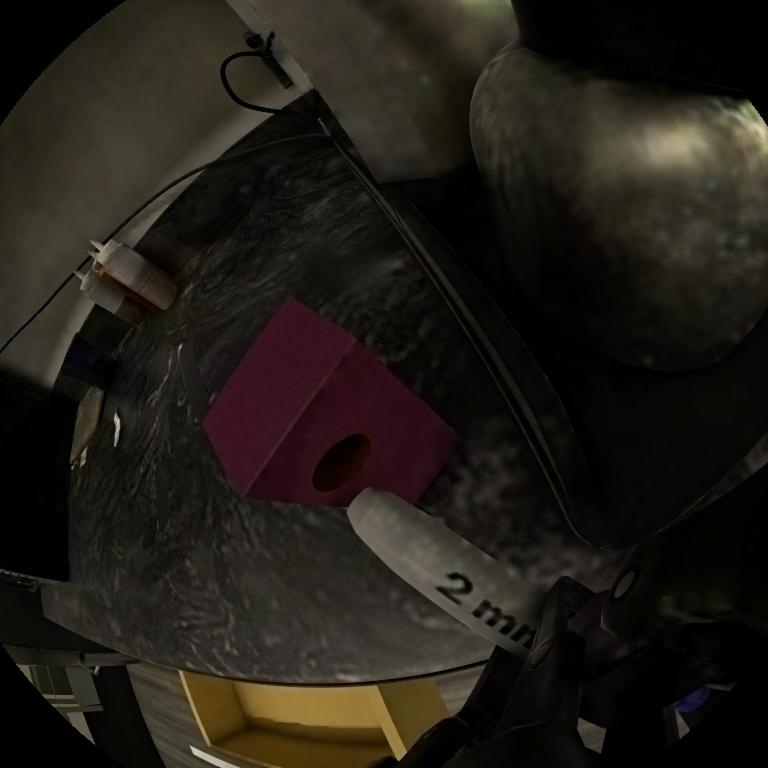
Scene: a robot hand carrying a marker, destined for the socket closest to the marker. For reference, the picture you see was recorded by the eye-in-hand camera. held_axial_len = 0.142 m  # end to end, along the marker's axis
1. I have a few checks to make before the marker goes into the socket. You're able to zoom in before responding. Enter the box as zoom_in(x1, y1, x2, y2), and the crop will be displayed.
zoom_in(250, 410, 530, 690)
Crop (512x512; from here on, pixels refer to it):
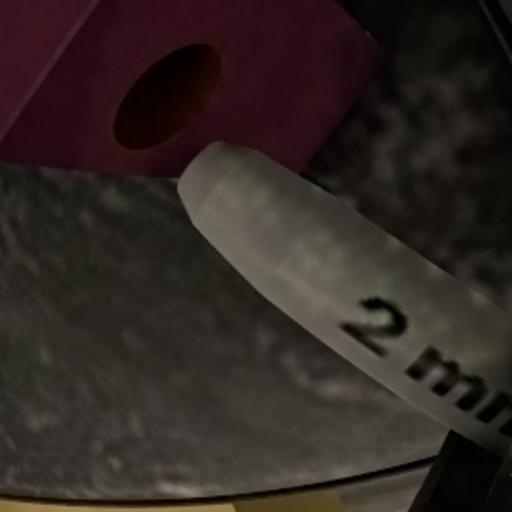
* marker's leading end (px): [197, 165]
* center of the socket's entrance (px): [170, 99]
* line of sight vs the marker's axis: 74 deg
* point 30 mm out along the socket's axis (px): [306, 229]
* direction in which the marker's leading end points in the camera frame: [-0.77, -0.48, 0.42]
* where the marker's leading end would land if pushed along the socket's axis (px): [163, 130]
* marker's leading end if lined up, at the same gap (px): [206, 135]
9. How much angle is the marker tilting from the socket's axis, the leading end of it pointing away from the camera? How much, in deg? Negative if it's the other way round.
-7
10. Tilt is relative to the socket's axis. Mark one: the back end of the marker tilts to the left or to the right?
right
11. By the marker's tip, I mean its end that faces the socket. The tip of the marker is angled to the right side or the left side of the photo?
It is angled to the left side.
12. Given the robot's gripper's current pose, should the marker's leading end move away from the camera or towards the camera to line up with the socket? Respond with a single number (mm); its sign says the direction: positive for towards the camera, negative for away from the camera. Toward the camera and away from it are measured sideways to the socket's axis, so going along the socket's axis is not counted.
6.0
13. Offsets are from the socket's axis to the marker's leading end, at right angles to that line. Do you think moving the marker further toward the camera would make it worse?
No
